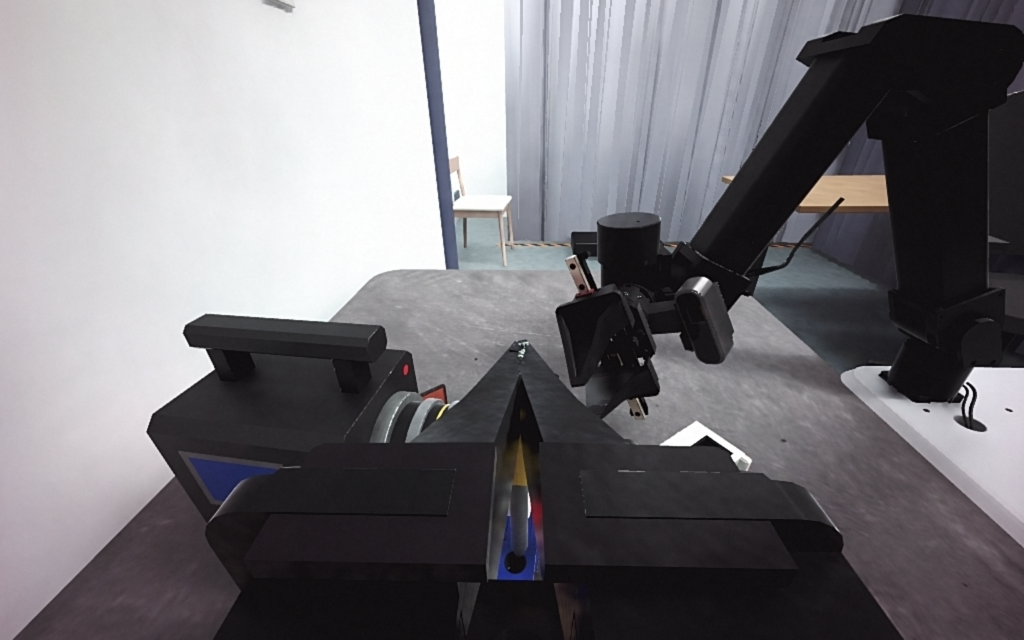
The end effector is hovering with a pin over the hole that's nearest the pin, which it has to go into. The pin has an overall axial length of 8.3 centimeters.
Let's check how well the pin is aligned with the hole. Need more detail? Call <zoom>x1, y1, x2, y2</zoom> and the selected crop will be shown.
<zoom>460, 510, 560, 610</zoom>
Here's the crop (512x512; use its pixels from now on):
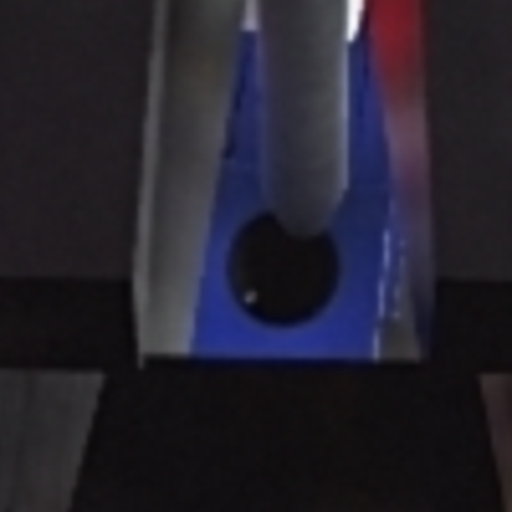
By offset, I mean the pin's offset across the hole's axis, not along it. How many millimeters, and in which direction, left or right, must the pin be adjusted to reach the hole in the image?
2 mm, left
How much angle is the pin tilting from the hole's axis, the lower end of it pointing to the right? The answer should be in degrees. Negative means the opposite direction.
0
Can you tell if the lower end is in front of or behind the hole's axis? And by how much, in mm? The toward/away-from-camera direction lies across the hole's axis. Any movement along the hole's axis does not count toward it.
4 mm behind
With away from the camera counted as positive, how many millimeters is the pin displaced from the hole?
4 mm
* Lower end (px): [303, 214]
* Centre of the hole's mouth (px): [283, 267]
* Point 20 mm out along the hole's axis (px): [279, 119]
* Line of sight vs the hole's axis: 28°
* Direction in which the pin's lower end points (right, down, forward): [0.01, 0.88, 0.48]
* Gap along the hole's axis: 1 mm
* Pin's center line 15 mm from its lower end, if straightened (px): [302, 104]
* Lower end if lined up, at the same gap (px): [282, 260]
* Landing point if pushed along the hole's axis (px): [303, 221]
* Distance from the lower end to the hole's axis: 4 mm
